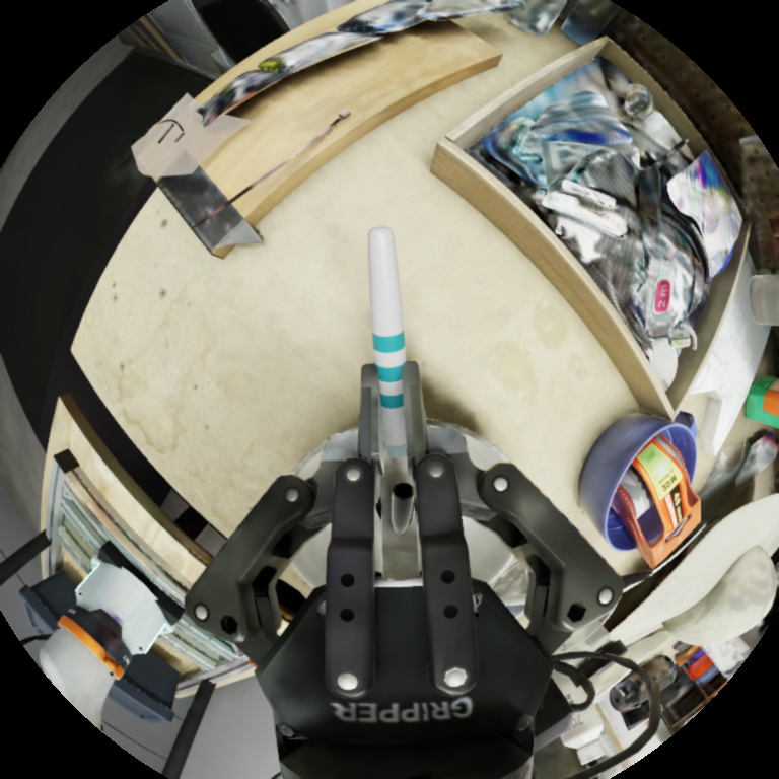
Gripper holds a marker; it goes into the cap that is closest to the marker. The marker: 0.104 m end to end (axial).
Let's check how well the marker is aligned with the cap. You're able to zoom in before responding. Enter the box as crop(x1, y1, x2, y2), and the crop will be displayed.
crop(330, 400, 480, 550)
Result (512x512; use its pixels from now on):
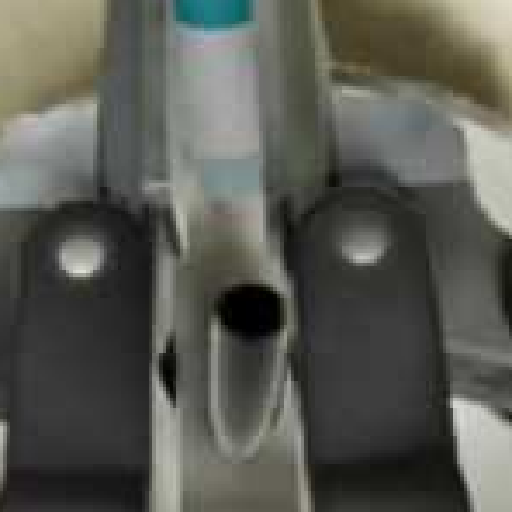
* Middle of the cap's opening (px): (251, 310)
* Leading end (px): (231, 206)
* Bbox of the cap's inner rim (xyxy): [219, 284, 284, 337]
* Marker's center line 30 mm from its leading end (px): (219, 47)
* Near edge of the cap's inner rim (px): (250, 337)
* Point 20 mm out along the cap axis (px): (258, 236)
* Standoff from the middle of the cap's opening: 30 mm
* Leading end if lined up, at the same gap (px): (262, 191)
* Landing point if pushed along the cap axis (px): (225, 324)
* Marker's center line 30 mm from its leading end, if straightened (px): (239, 48)

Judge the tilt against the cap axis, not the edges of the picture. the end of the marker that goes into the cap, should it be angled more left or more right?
left

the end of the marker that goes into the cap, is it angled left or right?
right

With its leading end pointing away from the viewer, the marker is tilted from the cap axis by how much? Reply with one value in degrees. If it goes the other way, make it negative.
-0.1

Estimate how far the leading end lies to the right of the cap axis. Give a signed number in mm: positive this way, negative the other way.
-4

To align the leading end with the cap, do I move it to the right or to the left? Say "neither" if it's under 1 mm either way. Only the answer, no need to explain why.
Right

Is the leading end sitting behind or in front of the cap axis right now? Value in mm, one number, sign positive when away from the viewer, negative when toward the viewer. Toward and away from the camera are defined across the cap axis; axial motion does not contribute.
-3
